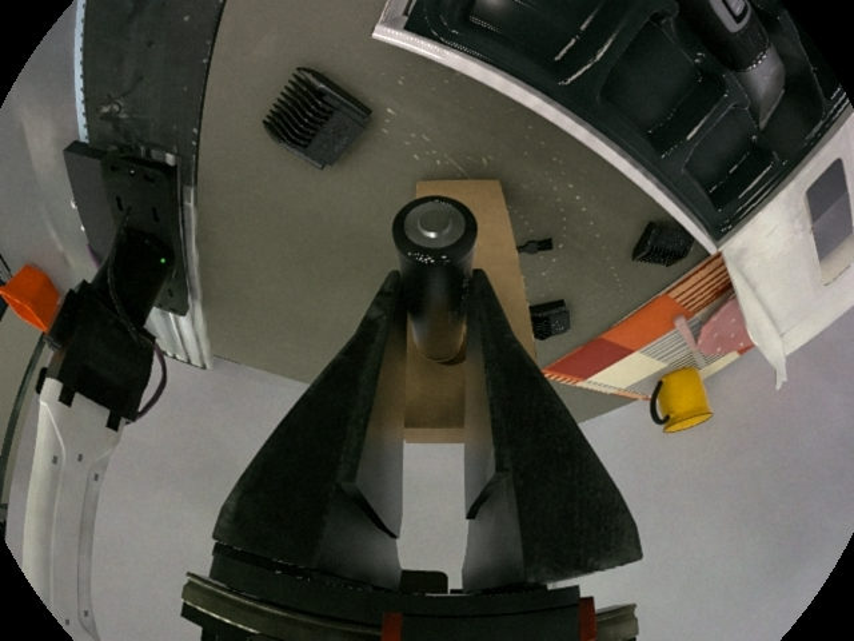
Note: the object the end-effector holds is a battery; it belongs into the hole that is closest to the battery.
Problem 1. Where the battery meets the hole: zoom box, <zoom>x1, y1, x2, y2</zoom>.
<zoom>270, 170, 540, 440</zoom>
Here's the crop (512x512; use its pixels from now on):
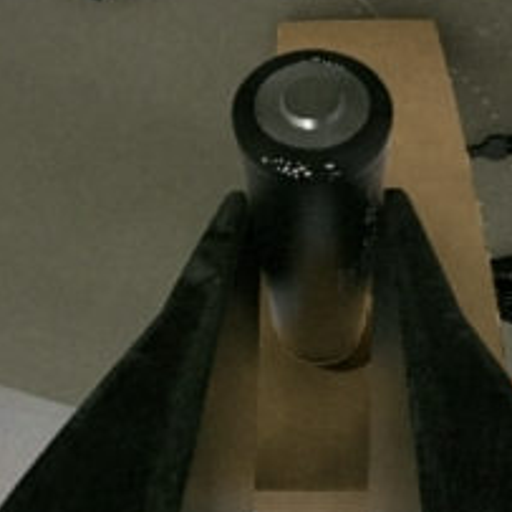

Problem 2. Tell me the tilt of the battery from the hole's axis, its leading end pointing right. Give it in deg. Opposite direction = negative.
-1

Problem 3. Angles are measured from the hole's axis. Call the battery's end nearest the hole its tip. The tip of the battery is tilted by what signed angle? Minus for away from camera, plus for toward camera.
-10°

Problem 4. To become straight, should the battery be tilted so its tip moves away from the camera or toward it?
It should be tilted so its tip moves toward the camera.

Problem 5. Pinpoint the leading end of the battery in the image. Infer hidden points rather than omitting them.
(319, 322)

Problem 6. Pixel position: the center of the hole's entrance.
(340, 328)

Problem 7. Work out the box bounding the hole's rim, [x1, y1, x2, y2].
[292, 287, 388, 371]

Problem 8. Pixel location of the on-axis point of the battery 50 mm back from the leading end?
(314, 187)

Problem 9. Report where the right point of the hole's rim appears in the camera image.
(389, 325)

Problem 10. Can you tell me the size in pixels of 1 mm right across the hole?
4.8

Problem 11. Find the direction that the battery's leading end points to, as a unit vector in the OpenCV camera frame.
[0.04, 0.40, 0.91]

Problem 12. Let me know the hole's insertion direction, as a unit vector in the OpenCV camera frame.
[0.07, 0.56, 0.82]

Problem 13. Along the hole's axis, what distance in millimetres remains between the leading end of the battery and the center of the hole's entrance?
2.3 mm

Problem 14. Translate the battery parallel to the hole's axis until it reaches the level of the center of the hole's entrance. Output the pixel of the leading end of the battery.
(320, 327)

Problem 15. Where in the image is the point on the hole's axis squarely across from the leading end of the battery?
(340, 322)

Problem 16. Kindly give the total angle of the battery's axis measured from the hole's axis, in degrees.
10 degrees
